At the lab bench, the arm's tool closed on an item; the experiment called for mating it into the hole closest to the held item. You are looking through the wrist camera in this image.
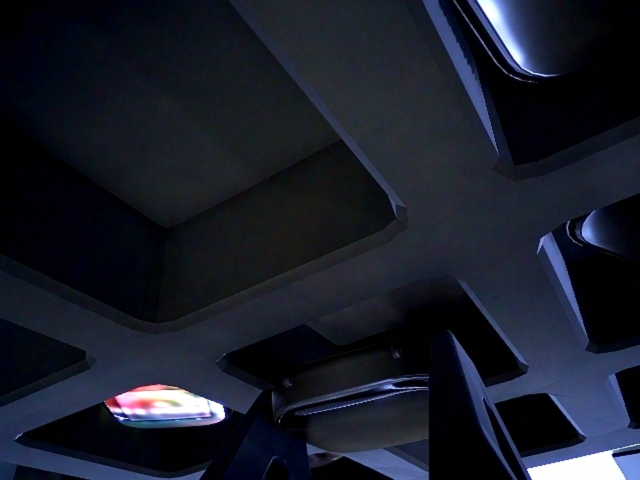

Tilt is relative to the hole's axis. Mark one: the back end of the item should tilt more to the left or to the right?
left
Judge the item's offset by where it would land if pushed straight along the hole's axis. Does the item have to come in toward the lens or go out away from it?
out
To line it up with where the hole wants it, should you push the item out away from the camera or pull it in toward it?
Push out
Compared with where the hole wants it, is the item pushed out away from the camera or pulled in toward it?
Pulled in
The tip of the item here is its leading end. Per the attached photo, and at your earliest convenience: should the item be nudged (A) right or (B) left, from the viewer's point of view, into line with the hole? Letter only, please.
A
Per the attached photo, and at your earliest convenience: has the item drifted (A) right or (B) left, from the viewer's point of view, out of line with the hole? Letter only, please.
B
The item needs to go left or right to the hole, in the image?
Right
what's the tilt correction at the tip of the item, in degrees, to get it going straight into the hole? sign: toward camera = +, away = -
-4.0°
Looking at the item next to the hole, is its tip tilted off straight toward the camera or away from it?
Its tip is tilted off toward the camera.
